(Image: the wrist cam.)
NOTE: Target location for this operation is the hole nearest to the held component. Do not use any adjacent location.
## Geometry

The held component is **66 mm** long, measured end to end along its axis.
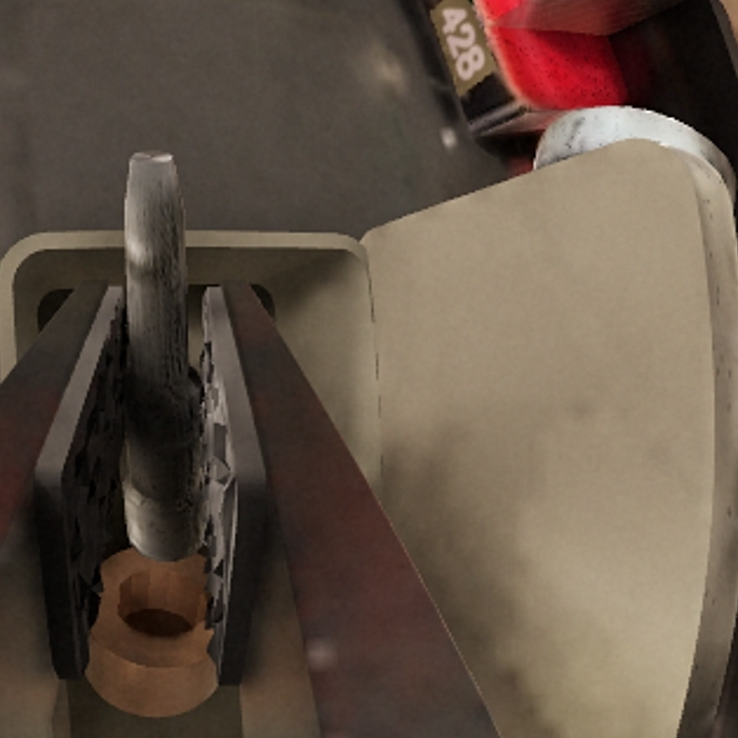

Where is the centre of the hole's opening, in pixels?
[160, 602]

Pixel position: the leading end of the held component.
[166, 533]

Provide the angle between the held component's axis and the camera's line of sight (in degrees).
37°

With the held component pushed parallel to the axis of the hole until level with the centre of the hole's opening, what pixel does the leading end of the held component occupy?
[159, 588]

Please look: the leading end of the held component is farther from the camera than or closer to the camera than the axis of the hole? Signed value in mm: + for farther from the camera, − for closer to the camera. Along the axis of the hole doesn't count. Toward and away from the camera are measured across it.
3.2

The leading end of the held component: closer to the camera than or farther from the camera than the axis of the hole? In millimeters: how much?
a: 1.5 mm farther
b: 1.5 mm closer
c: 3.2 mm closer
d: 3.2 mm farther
d

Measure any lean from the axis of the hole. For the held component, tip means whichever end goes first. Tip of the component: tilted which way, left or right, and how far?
5° to the right

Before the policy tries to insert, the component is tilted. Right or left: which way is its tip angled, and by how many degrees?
Right, 5 degrees

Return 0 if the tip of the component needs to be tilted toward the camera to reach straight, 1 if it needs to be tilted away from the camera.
0

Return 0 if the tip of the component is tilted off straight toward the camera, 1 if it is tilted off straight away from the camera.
1
